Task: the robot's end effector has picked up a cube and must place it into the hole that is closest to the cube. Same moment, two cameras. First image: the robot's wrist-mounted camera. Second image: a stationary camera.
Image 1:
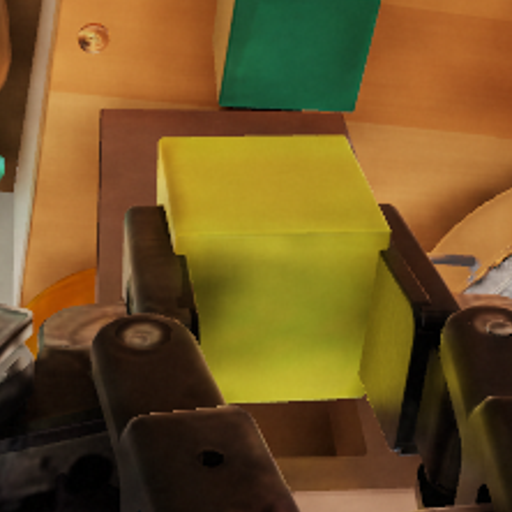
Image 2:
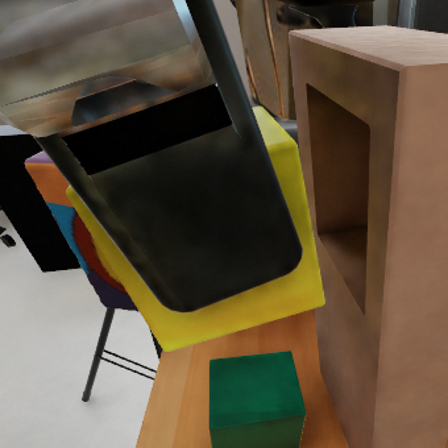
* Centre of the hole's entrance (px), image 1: (247, 381)
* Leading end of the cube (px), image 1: (254, 344)
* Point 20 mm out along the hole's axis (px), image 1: (259, 285)
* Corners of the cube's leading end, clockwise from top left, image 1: (153, 294), (327, 289), (365, 399), (167, 407)
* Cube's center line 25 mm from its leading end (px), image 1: (266, 207)
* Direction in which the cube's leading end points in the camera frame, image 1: [-0.01, 0.90, 0.44]
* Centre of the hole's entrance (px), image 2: (335, 198)
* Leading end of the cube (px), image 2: (294, 203)
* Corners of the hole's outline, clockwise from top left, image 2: (305, 82), (370, 126), (365, 317), (317, 234)
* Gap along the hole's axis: 0.0081 m
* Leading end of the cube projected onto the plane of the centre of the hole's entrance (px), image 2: (334, 196)
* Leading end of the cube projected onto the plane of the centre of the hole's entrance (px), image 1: (249, 382)

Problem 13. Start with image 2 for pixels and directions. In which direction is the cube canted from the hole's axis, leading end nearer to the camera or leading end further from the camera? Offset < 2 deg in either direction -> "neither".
neither

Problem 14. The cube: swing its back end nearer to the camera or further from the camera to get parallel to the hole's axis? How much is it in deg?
Nearer, 1 deg

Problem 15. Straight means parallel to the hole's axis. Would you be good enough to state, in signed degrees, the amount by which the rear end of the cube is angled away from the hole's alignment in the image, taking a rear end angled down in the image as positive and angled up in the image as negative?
+4°

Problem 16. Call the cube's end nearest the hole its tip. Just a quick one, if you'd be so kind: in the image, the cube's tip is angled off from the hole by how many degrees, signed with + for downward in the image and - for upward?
-4°

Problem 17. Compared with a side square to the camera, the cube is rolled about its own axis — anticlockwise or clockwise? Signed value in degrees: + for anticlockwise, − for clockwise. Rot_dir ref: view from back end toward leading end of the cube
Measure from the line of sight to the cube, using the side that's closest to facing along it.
-23

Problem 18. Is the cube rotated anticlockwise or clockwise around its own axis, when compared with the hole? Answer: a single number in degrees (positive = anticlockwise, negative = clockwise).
2

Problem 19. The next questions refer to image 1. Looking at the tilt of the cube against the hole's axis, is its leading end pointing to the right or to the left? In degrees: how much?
Right, 1 deg

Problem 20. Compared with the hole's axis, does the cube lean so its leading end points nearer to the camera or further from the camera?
Nearer

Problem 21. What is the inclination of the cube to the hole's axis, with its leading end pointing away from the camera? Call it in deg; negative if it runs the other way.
-4
